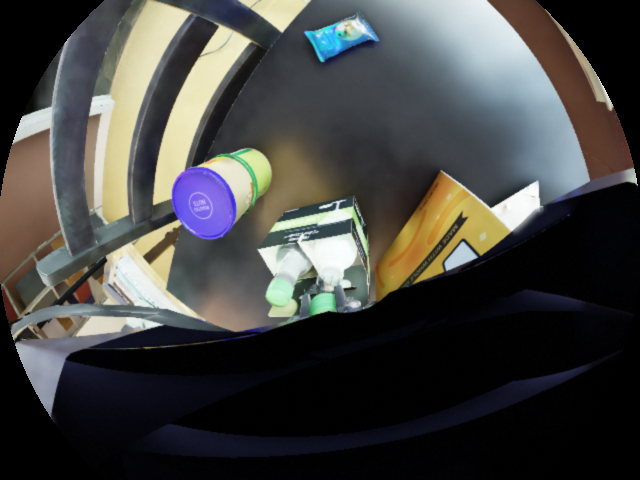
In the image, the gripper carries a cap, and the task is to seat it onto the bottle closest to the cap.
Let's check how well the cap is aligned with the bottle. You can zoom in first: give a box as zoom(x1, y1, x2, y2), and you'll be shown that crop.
zoom(270, 230, 370, 330)
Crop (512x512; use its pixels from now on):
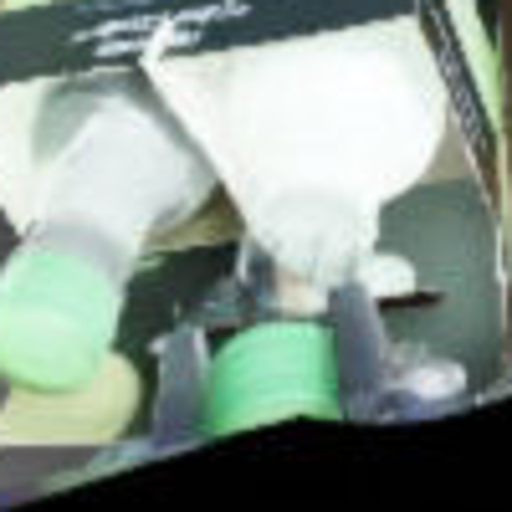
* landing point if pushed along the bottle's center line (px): (291, 332)
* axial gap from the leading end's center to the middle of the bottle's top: 9.2 mm
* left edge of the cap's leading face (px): (209, 366)
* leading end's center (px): (284, 369)
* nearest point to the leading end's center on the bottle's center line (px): (286, 359)
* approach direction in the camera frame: [0.17, -0.51, 0.84]
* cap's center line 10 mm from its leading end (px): (288, 413)
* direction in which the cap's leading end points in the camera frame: [-0.05, -0.52, 0.86]
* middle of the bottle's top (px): (294, 322)
